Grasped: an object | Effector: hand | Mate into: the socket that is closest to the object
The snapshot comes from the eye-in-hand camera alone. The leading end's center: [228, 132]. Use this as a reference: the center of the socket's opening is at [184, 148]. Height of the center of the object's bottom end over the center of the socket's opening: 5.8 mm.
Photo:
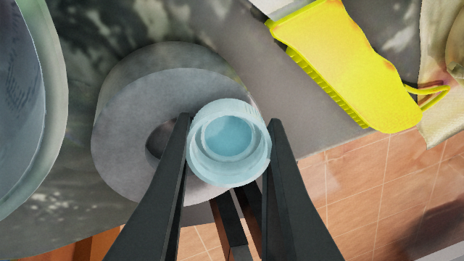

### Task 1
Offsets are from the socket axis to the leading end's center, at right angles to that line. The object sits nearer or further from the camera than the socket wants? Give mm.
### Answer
Nearer, 5.3 mm.

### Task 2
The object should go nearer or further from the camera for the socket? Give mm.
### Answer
Further, 5.3 mm.

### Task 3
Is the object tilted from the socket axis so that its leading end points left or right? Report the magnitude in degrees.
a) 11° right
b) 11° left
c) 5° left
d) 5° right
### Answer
a

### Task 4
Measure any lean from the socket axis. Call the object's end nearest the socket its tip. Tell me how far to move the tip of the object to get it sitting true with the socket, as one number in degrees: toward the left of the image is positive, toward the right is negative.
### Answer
11°

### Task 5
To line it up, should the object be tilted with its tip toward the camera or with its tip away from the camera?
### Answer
Tilt it 13° with its tip toward the camera.

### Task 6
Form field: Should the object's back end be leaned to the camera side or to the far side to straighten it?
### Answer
The back end should be leaned 13° to the far side.

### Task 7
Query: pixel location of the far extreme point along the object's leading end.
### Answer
[235, 163]

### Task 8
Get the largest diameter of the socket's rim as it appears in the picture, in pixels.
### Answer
77

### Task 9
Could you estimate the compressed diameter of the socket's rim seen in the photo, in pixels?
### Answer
59

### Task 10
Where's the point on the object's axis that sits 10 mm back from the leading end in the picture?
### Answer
[228, 143]

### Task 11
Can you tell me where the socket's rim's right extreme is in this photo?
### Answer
[220, 136]

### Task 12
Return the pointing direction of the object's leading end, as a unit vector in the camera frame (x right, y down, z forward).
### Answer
[-0.03, -0.42, 0.91]

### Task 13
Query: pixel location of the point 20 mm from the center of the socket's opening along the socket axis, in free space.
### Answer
[191, 180]

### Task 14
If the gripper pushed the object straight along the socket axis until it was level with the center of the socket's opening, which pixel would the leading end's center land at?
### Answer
[224, 124]

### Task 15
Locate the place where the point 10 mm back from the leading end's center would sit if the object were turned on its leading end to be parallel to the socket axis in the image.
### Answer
[234, 147]
